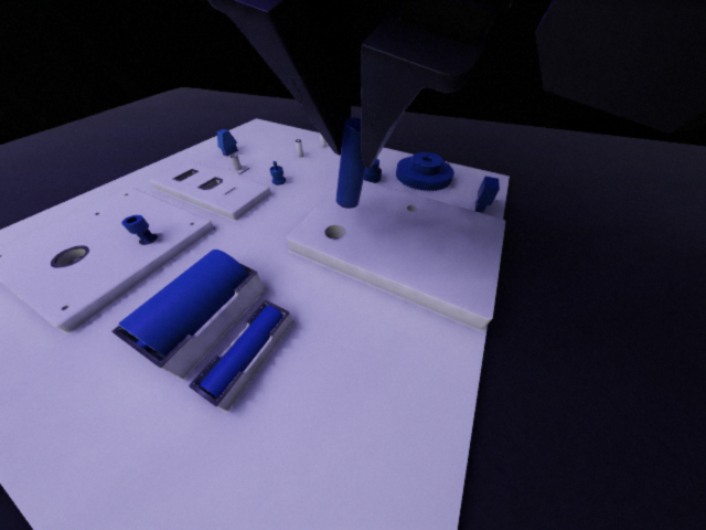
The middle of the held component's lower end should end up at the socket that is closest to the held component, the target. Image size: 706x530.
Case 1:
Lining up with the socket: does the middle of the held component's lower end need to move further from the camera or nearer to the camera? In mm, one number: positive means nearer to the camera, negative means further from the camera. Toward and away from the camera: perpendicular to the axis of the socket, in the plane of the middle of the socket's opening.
-1.2
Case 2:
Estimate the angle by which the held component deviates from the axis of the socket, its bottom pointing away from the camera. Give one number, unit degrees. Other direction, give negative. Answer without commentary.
2.9
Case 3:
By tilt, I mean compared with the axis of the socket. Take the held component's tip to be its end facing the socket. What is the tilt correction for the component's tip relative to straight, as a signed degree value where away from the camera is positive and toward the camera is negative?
-2.9°
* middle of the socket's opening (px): (335, 231)
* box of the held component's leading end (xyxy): [335, 194, 358, 208]
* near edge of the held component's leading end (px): (347, 208)
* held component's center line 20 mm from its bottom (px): (351, 175)
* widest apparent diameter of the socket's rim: 21 px
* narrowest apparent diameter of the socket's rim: 14 px
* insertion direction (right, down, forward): [-0.01, 0.65, 0.76]
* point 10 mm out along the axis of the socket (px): (335, 221)
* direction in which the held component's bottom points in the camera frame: [-0.15, 0.61, 0.78]
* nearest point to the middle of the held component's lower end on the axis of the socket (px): (333, 200)
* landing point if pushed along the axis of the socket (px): (347, 232)
